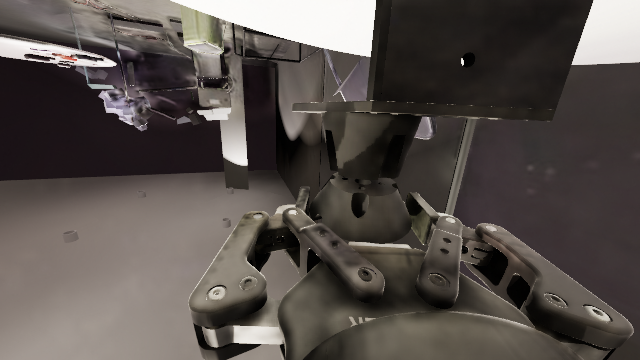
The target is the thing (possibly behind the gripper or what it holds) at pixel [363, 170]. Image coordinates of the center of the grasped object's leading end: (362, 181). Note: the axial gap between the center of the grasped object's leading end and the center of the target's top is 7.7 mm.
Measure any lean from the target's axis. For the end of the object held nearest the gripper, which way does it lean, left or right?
left
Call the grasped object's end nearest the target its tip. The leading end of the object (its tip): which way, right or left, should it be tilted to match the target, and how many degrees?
Left, 2°
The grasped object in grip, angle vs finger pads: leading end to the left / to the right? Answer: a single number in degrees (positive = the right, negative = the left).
0
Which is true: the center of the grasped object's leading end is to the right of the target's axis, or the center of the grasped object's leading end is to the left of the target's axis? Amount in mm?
right, 0.5 mm
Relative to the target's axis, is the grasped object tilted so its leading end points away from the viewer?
no
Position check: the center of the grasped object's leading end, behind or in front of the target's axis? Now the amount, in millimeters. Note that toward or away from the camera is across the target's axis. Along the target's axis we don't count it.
Can't tell exactly from this view: probably between 10.0 mm in front and 4.0 mm behind. I'd look again from closer, or from another side.
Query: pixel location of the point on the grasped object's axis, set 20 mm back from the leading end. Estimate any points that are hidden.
(359, 206)
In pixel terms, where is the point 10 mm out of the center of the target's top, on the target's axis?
(362, 184)
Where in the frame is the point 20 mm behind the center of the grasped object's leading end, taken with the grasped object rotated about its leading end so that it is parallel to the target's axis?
(360, 207)
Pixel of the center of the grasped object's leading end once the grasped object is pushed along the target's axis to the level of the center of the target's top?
(364, 170)
